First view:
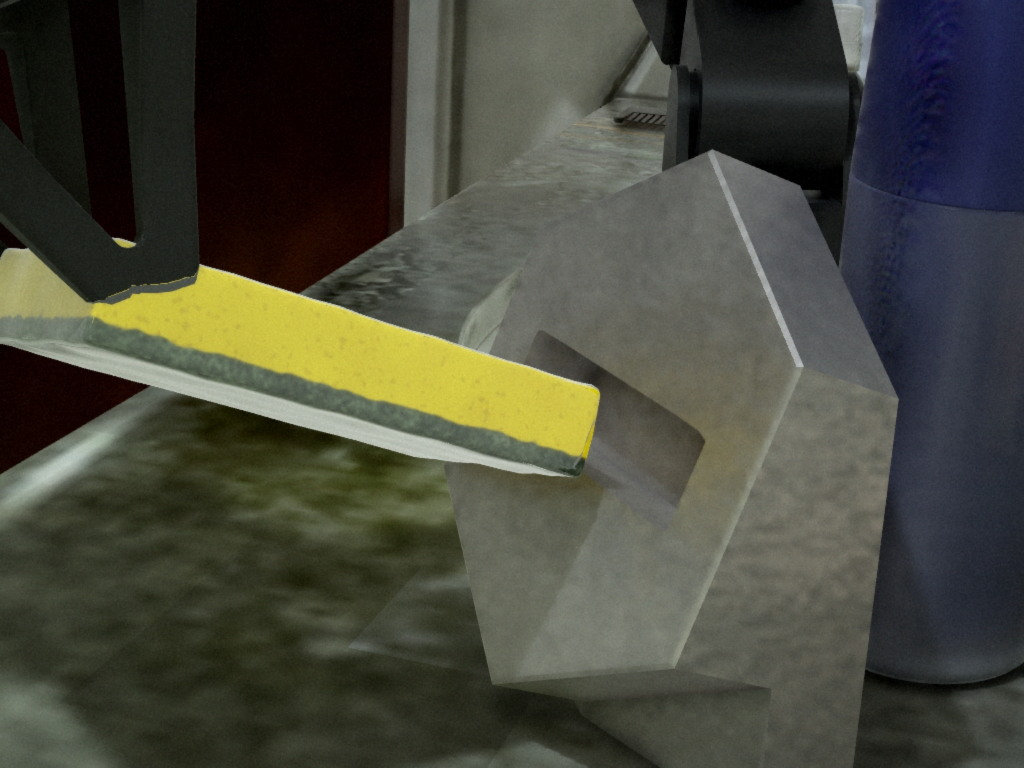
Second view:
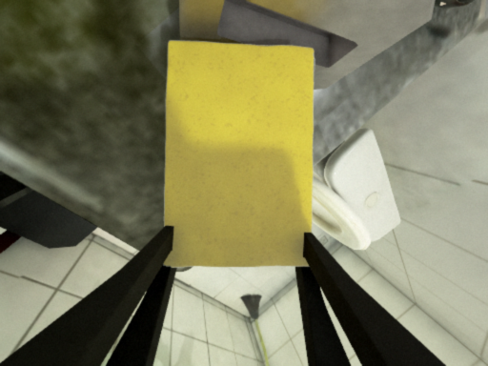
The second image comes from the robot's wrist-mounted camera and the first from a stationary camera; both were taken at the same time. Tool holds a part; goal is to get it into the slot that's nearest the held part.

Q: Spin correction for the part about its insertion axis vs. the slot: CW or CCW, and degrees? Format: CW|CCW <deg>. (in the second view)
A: CW 17

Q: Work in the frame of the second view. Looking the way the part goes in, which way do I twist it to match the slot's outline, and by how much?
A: Clockwise, 17°

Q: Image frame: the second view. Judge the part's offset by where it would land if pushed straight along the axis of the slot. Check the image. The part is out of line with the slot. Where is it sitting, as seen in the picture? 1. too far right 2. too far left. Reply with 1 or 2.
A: 2

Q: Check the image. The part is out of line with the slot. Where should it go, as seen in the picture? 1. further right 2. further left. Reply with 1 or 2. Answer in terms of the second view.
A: 1
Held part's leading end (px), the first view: (506, 426)
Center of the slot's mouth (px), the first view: (597, 423)
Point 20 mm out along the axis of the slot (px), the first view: (518, 400)
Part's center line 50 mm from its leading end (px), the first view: (304, 368)
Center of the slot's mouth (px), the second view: (289, 39)
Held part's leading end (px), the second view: (241, 55)
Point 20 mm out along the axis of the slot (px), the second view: (289, 78)
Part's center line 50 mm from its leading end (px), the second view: (240, 150)
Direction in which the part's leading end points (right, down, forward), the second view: [0.02, -1.00, 0.01]
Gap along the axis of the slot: 6.7 mm
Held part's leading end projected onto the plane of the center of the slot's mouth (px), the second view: (241, 43)
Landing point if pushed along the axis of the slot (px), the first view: (530, 433)
